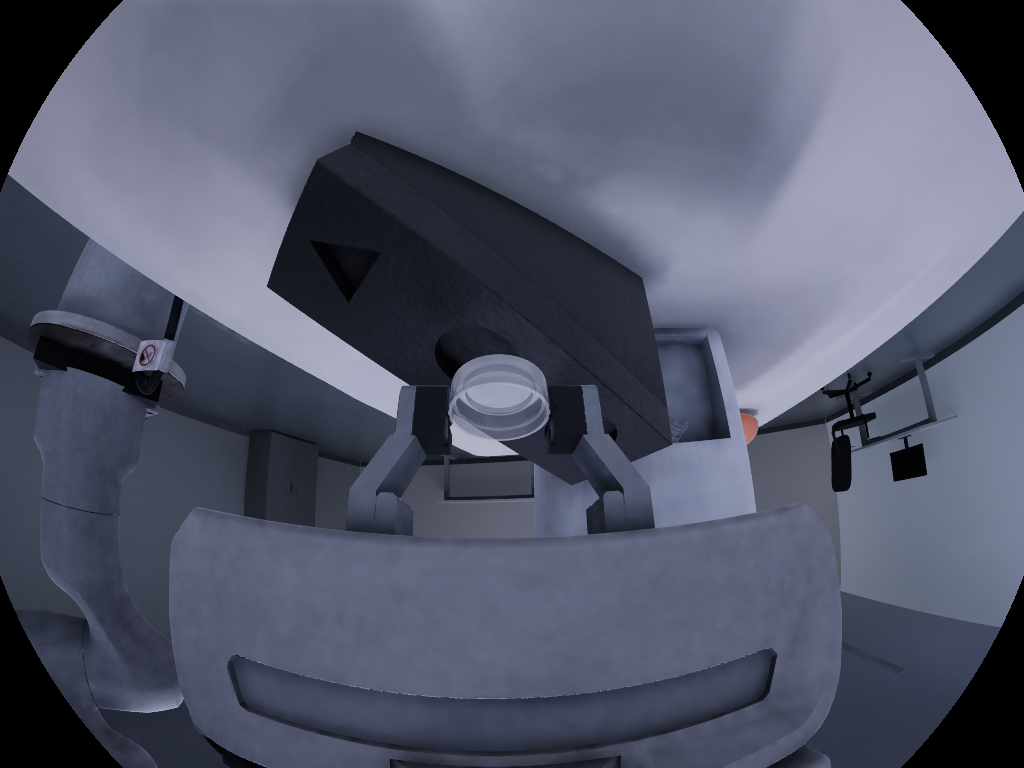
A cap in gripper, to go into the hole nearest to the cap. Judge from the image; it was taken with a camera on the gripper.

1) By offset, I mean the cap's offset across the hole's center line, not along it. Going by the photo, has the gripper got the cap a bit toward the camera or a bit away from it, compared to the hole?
A bit toward the camera, 7 mm.
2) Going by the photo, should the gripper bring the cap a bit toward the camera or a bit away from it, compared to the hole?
A bit away from the camera, 7 mm.
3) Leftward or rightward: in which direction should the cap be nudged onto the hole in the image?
Leftward
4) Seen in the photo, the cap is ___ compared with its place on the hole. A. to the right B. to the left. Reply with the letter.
A
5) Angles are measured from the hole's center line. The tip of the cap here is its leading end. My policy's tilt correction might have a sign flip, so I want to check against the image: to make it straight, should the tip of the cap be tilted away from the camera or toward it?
The tip should be tilted away from the camera.
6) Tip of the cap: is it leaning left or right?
Left.
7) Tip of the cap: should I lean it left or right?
Right.
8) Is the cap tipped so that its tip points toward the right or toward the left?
Its tip points toward the left.
